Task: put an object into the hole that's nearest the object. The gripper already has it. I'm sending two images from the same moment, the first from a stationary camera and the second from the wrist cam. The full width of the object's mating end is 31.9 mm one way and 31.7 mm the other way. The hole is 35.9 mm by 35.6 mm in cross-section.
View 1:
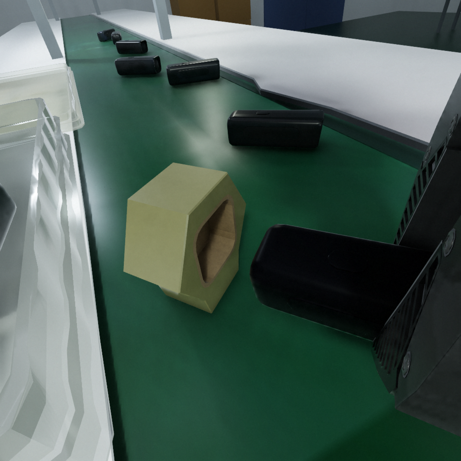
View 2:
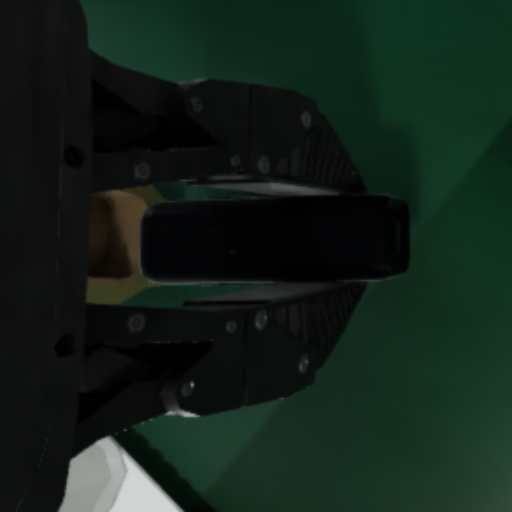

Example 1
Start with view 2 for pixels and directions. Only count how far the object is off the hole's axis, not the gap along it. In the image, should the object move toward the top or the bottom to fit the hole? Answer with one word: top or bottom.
top

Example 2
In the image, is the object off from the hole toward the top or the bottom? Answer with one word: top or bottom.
bottom

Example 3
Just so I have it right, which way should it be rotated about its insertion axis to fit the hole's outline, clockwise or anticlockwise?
Clockwise

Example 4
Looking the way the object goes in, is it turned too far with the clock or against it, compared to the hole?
Against it

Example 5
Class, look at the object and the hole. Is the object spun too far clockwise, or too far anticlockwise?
anticlockwise

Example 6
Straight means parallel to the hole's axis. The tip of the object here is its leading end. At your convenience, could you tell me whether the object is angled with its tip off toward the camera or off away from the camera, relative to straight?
Away

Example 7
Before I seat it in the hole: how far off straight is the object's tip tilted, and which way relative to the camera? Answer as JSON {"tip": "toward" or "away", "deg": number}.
{"tip": "away", "deg": 3.9}
